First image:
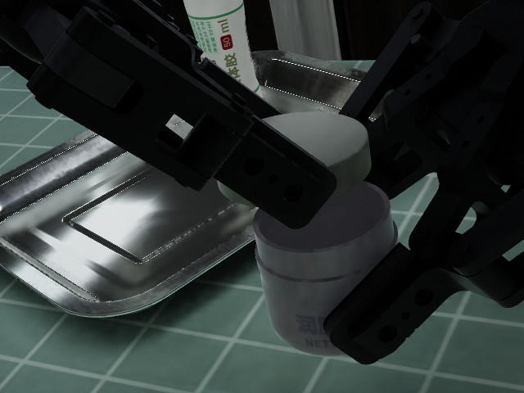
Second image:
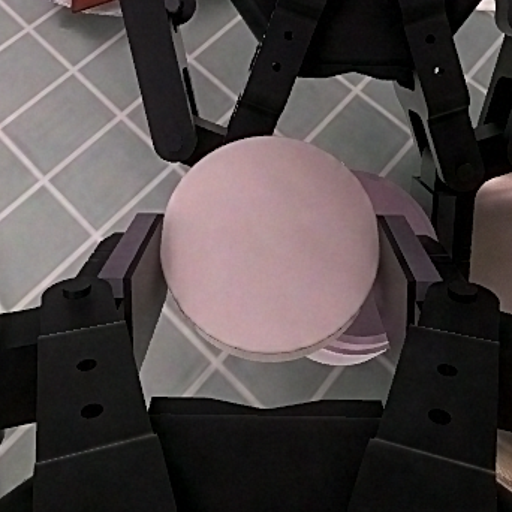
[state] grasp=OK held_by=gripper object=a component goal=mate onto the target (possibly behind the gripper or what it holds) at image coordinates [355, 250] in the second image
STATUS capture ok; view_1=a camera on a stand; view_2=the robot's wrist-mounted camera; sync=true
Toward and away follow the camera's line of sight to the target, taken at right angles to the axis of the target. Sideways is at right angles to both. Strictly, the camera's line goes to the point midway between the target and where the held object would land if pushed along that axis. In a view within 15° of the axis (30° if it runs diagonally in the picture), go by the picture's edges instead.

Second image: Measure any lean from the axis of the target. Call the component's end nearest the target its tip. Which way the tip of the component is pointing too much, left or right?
It points too much to the right.
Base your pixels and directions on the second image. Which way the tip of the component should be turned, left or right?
It should be turned to the left.
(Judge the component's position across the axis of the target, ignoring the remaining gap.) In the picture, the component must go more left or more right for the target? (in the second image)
More right
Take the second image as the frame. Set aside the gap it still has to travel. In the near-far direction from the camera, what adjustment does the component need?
Move it farther from the camera.
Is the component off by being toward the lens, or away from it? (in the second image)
Toward the lens, 11.0 mm.
